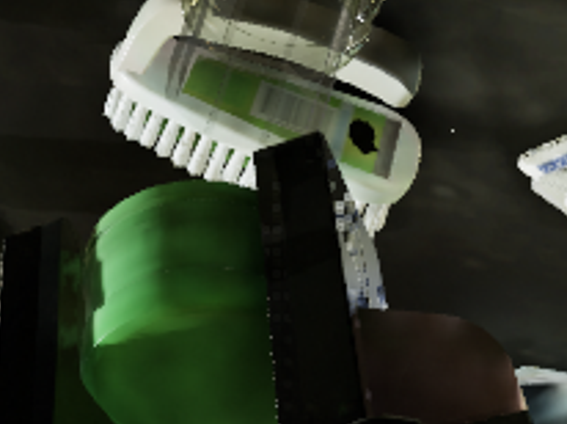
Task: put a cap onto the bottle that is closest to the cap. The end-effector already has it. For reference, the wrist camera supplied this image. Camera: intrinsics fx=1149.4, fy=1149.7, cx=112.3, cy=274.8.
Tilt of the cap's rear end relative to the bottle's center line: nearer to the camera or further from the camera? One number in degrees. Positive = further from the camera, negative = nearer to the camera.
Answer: -18
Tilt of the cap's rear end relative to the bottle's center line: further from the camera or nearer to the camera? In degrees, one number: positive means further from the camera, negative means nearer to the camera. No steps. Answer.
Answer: -18
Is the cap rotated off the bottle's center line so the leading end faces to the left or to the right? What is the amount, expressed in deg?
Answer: Left, 15°
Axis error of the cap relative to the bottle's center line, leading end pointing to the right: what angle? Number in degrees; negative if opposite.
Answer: -15
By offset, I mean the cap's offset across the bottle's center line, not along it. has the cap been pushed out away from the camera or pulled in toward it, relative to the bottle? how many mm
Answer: pushed out away from the camera, 2.3 mm
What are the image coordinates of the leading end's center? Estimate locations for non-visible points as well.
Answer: (196, 258)
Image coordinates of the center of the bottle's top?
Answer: (243, 102)
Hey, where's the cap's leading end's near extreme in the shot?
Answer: (212, 177)
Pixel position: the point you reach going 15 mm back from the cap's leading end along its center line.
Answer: (201, 364)
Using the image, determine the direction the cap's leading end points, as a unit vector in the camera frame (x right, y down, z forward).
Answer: [0.01, -0.75, 0.67]
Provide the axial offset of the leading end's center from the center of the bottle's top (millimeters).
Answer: 20.5 mm
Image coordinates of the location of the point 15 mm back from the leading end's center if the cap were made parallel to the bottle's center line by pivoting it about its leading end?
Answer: (157, 377)
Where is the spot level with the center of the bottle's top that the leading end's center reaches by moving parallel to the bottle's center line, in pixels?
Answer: (243, 114)
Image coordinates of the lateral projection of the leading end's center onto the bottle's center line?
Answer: (195, 248)
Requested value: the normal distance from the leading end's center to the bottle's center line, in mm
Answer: 2.3 mm
